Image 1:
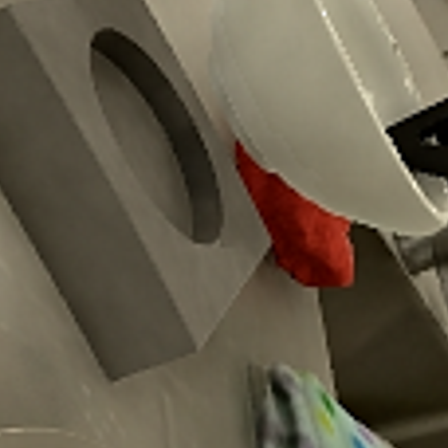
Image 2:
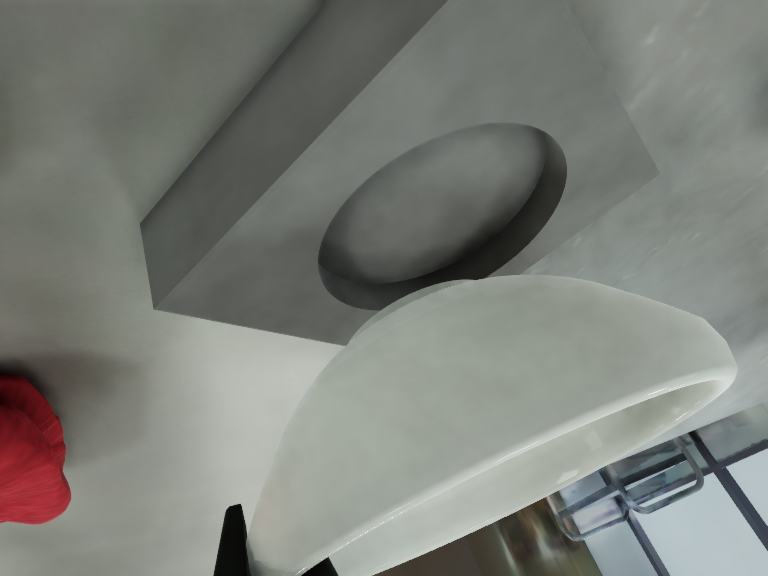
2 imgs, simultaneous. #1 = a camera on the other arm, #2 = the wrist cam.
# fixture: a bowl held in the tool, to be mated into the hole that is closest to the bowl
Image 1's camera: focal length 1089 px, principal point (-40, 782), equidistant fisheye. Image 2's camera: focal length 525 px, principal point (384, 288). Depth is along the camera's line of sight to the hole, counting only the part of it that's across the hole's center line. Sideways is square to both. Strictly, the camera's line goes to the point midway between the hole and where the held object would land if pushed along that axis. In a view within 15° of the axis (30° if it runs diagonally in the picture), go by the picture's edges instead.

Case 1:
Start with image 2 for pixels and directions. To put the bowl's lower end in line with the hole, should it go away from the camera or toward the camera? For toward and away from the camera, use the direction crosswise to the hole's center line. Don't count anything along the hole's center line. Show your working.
Image 2: leading end at (420, 330), hole at (445, 233)
Image 1: leading end at (244, 110), hole at (161, 134)
Let g be the gap along the axis, d the offset away from image 2's camera, and s the offset to the right in image 2
s ≈ -20.1 mm
In image 2 it looks 21.6 mm out along the axis: 0.84 g + 0.53 d + 0.04 s = 21.6
In image 1 it looks 3.7 mm across the axis (down is positive): -0.95 d - 0.32 s = 3.7
Solving: g = 24.9 mm, d = 2.9 mm
Answer: Toward
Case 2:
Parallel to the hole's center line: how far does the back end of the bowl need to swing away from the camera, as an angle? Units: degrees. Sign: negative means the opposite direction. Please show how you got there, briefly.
If it were straight, the bowl would be seen about 66° from end-on
It's seen about 66° from end-on
Its back end leans 66 - 66 = 0°
Answer: 0
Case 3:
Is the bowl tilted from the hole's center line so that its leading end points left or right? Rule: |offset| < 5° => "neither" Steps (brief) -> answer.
Leading end at (420, 330)
50 mm back along its center line: (503, 495)
If it were straight, that would be at (498, 497)
The difference has a component of 4.9 px right
At about 4.0 px/mm, that's 4.9 / 4.0 = 1.2 mm
Its back end leans asin(1.2 / 50) = 1° that way, so its leading end points left
Answer: neither
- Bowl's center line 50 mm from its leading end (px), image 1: (375, 57)
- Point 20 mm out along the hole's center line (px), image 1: (213, 112)
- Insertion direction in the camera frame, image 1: [-0.76, 0.12, 0.64]
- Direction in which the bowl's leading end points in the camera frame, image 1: [-0.74, 0.12, 0.66]
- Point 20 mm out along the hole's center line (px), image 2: (473, 283)
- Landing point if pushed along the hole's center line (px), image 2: (391, 266)
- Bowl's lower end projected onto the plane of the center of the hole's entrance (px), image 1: (182, 136)
